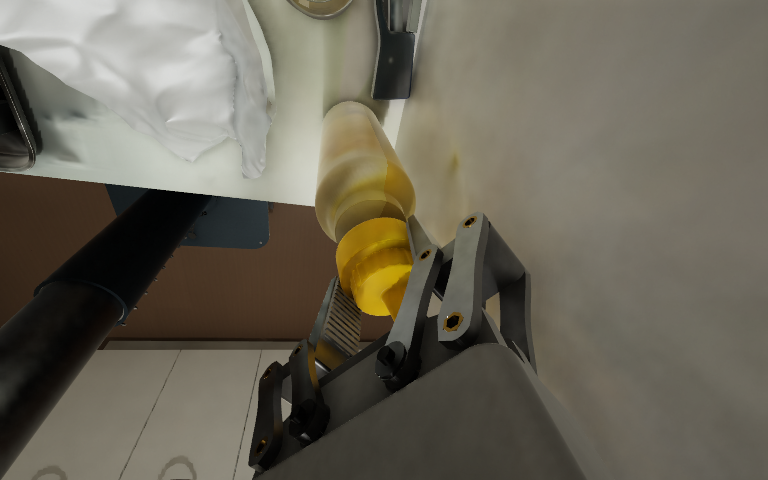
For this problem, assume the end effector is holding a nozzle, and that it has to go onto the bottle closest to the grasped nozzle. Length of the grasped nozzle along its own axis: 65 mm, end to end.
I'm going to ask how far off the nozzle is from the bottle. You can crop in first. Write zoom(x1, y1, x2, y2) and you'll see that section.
zoom(300, 140, 510, 350)
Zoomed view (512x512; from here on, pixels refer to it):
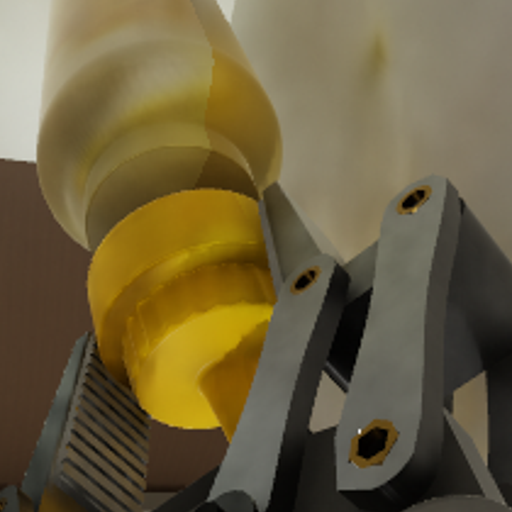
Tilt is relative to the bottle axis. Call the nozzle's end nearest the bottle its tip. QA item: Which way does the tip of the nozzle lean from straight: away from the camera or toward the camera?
The tip leans 5° toward the camera.
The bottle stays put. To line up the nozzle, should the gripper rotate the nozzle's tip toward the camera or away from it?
Rotate the tip 5° away from the camera.
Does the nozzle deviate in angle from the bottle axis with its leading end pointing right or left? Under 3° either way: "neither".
Left
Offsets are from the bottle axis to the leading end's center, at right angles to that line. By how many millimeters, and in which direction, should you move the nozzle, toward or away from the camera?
3.8 mm toward the camera
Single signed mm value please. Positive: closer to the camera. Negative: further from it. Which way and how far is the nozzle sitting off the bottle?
-3.8
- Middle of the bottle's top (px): [175, 225]
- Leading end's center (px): [190, 273]
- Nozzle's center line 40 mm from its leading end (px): [233, 391]
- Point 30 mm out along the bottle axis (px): [188, 293]
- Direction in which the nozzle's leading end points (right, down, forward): [-0.25, -0.62, 0.74]
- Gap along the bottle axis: 17.6 mm
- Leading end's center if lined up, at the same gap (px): [182, 263]
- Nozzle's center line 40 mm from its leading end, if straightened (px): [213, 386]
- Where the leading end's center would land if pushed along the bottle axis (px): [182, 235]
